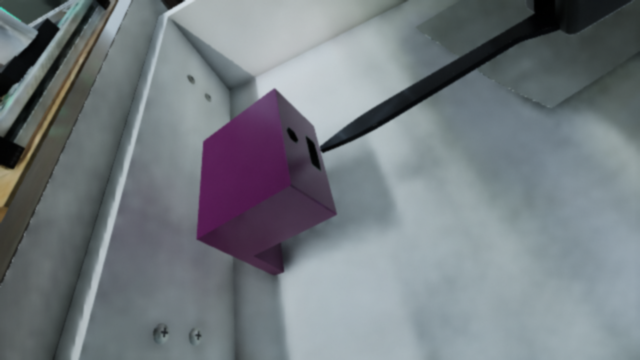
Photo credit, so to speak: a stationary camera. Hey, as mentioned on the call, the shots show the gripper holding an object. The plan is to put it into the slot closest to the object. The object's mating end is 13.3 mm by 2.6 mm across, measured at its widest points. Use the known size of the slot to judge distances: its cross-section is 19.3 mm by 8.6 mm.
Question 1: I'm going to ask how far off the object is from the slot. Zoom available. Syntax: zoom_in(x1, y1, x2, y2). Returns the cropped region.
zoom_in(290, 80, 400, 190)
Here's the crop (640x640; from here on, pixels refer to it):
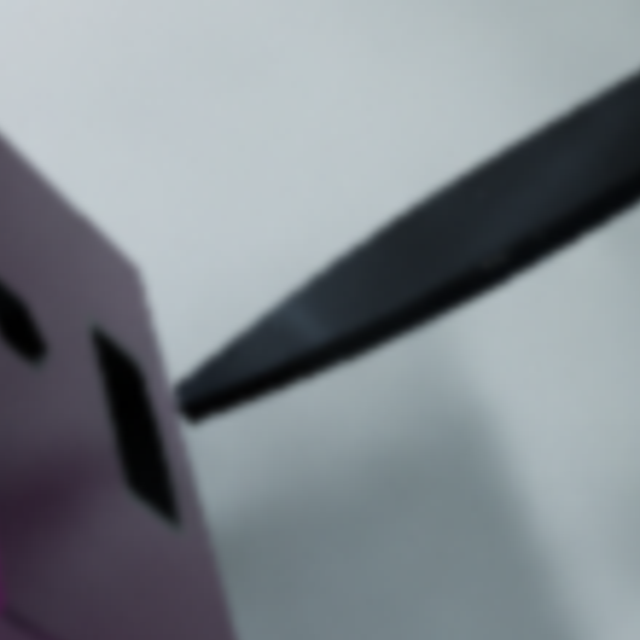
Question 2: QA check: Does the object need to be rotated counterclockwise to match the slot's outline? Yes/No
Yes
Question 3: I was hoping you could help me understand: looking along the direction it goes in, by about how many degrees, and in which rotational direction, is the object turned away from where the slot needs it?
13° clockwise
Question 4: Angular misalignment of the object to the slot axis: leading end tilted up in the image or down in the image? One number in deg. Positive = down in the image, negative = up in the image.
0
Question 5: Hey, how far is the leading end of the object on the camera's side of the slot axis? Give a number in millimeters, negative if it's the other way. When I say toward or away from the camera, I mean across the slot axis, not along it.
0
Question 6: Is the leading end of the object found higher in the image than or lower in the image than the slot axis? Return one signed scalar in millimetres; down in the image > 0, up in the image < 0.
1
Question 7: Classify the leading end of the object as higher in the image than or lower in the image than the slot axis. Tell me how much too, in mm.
Lower, 1 mm
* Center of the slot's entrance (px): (136, 425)
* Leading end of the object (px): (181, 406)
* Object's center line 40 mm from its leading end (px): (611, 149)
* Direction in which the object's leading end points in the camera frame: [-0.81, 0.45, 0.38]
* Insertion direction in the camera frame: [-0.82, 0.46, 0.35]
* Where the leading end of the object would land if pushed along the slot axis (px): (140, 431)
